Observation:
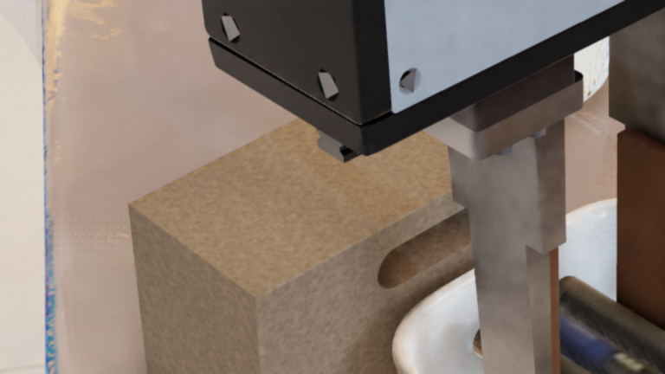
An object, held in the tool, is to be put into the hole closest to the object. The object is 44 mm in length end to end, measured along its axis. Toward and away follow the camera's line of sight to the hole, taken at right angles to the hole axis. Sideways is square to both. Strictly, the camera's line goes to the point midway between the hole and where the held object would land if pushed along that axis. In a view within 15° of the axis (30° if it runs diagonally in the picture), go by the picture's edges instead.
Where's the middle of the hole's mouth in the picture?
(433, 245)
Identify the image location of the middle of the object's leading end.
(525, 314)
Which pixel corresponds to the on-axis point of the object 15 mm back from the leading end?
(574, 344)
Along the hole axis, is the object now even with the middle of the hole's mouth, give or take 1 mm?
no
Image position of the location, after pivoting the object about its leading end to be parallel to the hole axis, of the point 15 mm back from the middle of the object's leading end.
(576, 347)
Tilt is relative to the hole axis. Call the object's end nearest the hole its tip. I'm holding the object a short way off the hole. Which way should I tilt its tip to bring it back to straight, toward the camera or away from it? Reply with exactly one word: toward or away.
toward
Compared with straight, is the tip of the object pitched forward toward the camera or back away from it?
The tip is pitched back away from the camera.
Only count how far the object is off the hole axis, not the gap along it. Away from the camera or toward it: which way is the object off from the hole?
away
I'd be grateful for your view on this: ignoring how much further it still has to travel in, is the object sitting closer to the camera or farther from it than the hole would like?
farther
